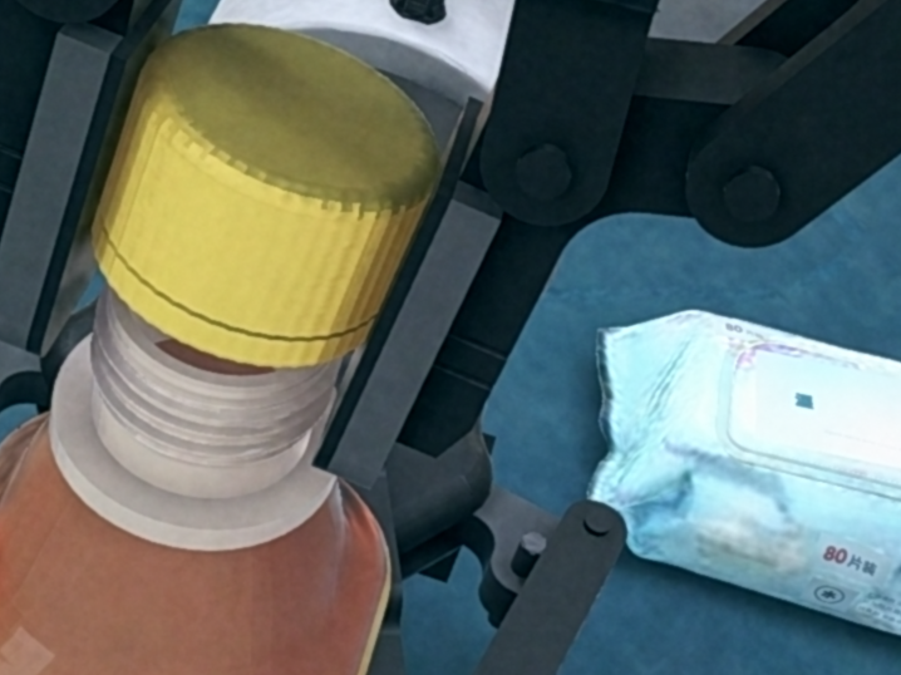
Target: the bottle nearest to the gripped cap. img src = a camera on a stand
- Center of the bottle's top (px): (228, 300)
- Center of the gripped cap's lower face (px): (237, 270)
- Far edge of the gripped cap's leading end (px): (253, 189)
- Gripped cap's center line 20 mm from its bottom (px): (295, 115)
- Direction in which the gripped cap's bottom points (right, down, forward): [-0.38, 0.72, 0.58]
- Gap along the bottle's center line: 6.4 mm
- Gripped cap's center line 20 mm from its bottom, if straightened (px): (269, 126)
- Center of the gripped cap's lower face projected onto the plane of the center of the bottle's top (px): (227, 312)
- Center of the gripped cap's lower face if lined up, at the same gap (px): (237, 258)
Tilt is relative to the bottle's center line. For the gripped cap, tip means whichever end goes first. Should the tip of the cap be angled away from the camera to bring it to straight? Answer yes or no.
yes
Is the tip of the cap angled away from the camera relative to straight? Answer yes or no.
no
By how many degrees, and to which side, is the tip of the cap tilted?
6° to the left
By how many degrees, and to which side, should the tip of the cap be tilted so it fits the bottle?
6° to the right
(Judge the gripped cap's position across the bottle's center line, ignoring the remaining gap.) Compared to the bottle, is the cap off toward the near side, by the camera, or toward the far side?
Toward the near side, 1.8 mm.
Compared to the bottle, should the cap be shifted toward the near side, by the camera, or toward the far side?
Toward the far side, 1.8 mm.
